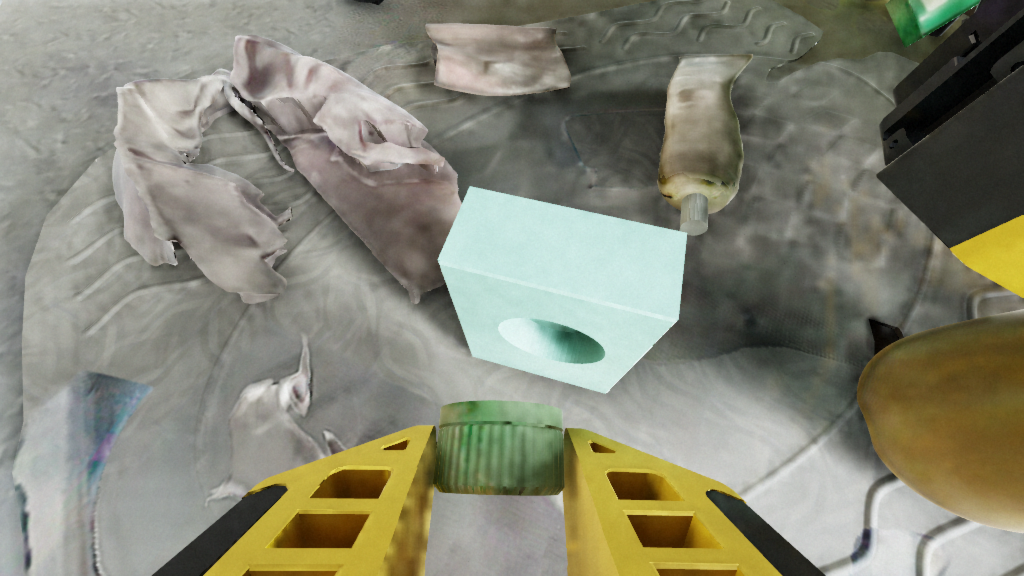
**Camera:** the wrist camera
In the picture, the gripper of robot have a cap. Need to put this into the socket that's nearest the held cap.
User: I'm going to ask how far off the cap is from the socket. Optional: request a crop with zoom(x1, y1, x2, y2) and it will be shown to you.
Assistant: zoom(330, 180, 690, 540)
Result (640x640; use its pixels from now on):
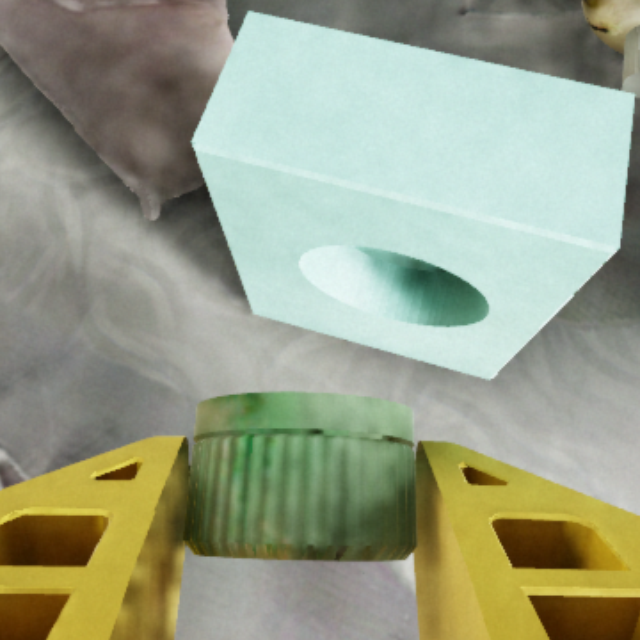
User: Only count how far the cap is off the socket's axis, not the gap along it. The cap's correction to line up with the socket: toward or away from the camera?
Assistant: Away
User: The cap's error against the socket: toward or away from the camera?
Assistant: Toward
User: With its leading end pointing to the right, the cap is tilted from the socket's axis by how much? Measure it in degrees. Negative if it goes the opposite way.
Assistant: -15
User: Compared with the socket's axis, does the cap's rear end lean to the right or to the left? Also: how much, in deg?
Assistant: 15 degrees right
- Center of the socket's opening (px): (391, 289)
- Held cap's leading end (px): (305, 411)
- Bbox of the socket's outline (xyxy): [299, 245, 489, 326]
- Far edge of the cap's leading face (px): (304, 426)
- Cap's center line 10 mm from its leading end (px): (302, 493)
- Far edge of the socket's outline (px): (381, 316)
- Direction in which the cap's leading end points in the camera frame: [0.02, -0.89, 0.45]
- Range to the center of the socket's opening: 10.8 cm
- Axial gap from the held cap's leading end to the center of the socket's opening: 0.023 m
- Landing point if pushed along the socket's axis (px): (349, 259)
